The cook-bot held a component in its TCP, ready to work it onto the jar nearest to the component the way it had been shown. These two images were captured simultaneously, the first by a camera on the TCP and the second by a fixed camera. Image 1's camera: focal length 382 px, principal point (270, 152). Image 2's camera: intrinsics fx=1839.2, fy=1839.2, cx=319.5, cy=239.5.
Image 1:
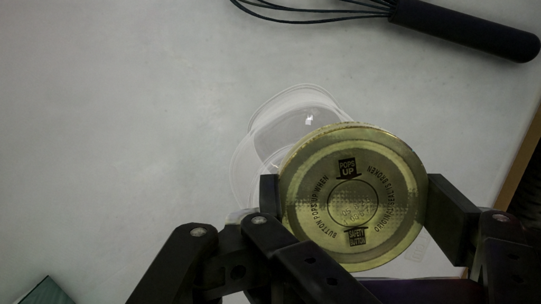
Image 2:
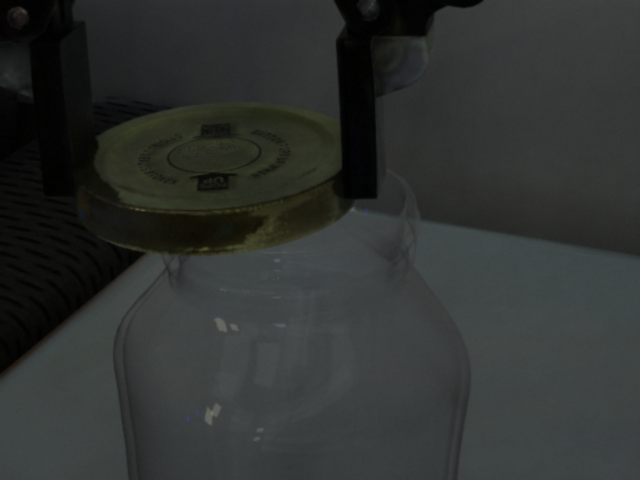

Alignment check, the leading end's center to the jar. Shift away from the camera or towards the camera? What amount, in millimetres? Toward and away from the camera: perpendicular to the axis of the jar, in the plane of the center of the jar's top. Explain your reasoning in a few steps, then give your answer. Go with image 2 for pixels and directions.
Image 2: leading end at (219, 195), jar at (287, 195)
Image 1: leading end at (346, 194), jar at (313, 211)
Let g be the gap along the axis, d the offset away from image 2's camera, and s the offset to the right in image 2
s ≈ -15.8 mm
In image 2 it looks 0.3 mm out along the axis: 0.91 g + 0.41 d + 0.01 s = 0.3
In image 1 it looks -5.2 mm out along the axis: 0.41 g + 0.91 d = -5.2
Solving: g = 3.9 mm, d = -7.5 mm
Final answer: 7.5 mm away

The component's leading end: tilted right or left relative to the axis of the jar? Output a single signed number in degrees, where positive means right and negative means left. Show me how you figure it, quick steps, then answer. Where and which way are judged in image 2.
Leading end at (219, 195)
10 mm back along its center line: (215, 155)
If it were straight, that would be at (218, 155)
The difference has a component of 2.4 px left
At about 4.39 px/mm, that's 2.4 / 4.39 = 0.5 mm
Its rear end leans asin(0.5 / 10) = 3° that way, so its leading end points right
Final answer: 3

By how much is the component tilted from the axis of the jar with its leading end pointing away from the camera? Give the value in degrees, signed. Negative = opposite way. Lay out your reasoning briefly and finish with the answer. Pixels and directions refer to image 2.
If it were straight, the component would be seen about 66° from end-on
It's seen about 67° from end-on
Its rear end leans 67 - 66 = 1° away from the camera, so its leading end points towards the camera
Final answer: -1

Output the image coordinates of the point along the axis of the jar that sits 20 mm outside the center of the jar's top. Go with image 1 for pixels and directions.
(316, 231)

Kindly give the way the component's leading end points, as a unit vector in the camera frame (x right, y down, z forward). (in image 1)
[-0.02, -0.26, 0.97]

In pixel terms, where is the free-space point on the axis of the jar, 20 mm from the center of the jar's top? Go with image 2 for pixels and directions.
(286, 116)

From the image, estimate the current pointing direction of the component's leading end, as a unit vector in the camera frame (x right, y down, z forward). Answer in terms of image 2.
[0.06, 0.90, 0.42]

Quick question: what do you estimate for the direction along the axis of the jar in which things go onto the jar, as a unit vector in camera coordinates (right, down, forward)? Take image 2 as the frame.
[0.00, 0.90, 0.43]

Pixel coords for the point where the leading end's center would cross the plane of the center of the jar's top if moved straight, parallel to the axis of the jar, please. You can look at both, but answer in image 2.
(219, 209)

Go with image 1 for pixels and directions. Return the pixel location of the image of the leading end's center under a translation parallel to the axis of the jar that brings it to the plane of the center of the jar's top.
(345, 191)

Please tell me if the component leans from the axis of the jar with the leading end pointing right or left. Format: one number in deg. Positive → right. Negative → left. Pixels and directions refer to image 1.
-3
